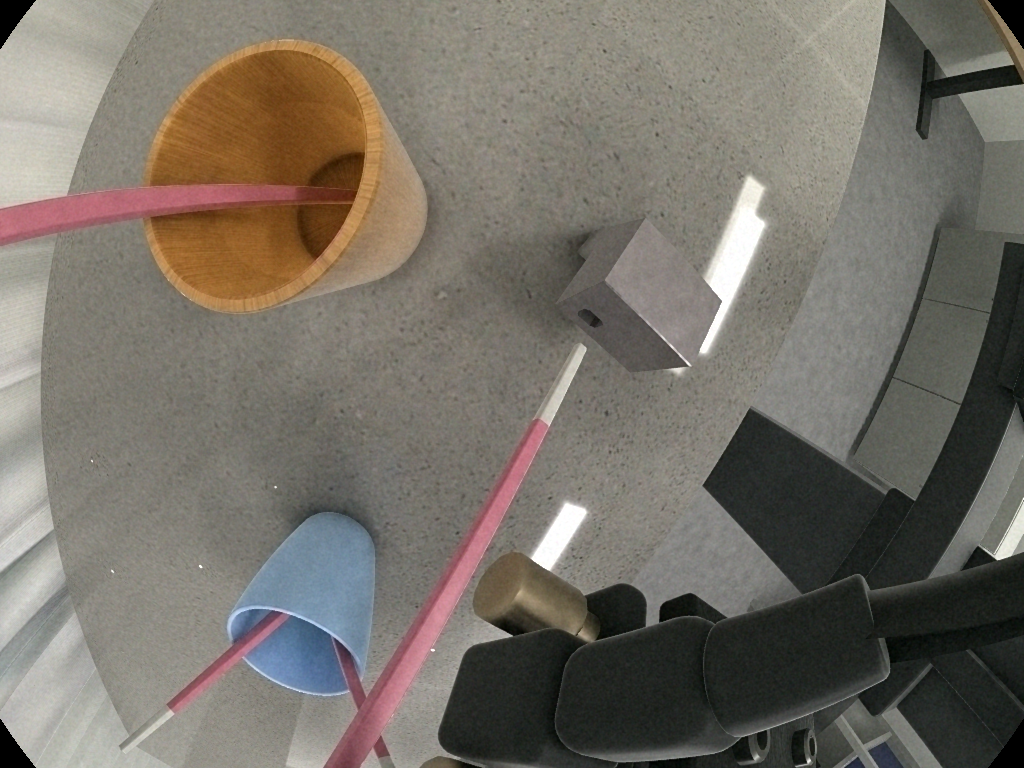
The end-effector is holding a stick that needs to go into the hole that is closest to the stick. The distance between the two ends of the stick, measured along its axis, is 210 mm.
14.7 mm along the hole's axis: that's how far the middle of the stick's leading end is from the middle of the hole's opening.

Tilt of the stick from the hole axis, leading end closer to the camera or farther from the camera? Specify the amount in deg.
Farther, 16°
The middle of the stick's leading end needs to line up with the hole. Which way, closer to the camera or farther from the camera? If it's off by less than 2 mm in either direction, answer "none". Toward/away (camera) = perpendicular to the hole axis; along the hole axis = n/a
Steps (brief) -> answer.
Leading end at (581, 345), hole at (589, 318)
Gap along the axis ≈ 14.7 mm
Pushed straight in, it lands at (598, 319)
Its miss has a component of 4.0 px closer to the camera
Scale that way ≈ 1.04 px/mm
Offset = 4.0 / 1.04 = 3.8 mm
Answer: Farther
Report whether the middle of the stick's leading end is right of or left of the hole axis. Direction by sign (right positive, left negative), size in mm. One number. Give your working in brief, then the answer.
Leading end at (581, 345), hole at (589, 318)
Gap along the axis ≈ 14.7 mm
Pushed straight in, it lands at (598, 319)
Its miss has a component of 7.7 px right
Scale that way ≈ 2.34 px/mm
Offset = 7.7 / 2.34 = 3.3 mm
Answer: +3.3
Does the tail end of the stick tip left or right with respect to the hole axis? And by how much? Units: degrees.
Right, 4°
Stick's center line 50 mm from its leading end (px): (528, 446)
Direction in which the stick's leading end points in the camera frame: [0.45, -0.75, 0.48]
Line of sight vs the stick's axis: 52°
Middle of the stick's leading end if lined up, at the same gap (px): (572, 344)
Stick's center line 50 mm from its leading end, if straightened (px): (514, 448)
